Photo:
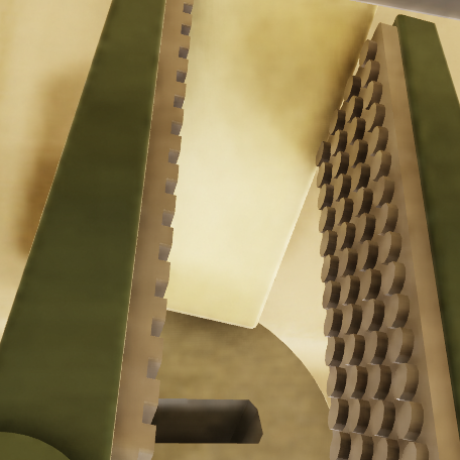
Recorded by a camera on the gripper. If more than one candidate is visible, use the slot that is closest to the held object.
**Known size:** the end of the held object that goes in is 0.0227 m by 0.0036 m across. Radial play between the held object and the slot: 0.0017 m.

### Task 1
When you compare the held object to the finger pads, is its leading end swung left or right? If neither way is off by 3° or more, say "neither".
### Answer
neither

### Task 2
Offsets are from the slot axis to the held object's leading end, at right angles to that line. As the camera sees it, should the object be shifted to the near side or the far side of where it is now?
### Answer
the near side

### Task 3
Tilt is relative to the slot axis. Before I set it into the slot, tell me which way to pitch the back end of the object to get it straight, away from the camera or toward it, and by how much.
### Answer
Toward the camera by 10°

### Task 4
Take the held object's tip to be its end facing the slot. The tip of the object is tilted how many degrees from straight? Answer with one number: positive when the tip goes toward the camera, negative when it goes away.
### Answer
+10°

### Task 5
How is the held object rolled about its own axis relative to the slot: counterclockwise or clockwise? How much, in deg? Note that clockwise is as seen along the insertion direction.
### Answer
Clockwise, 13°

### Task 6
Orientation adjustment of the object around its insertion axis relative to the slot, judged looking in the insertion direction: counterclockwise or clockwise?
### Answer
counterclockwise

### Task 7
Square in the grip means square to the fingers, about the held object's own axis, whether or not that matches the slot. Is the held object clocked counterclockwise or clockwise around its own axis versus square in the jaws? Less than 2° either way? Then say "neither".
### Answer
neither

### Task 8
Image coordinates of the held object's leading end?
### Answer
(178, 308)

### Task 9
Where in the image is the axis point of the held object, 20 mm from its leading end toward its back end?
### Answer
(216, 191)

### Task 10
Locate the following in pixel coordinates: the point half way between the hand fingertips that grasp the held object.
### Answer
(256, 81)

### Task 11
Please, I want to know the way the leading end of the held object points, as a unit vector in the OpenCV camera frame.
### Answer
[-0.26, 0.79, 0.55]

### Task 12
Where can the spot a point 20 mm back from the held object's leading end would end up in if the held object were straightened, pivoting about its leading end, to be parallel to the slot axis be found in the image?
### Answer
(213, 208)

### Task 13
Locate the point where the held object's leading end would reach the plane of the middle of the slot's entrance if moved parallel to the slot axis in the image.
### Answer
(174, 318)

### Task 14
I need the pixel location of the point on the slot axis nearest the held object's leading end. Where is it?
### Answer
(169, 411)

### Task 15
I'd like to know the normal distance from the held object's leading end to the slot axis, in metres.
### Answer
0.018 m
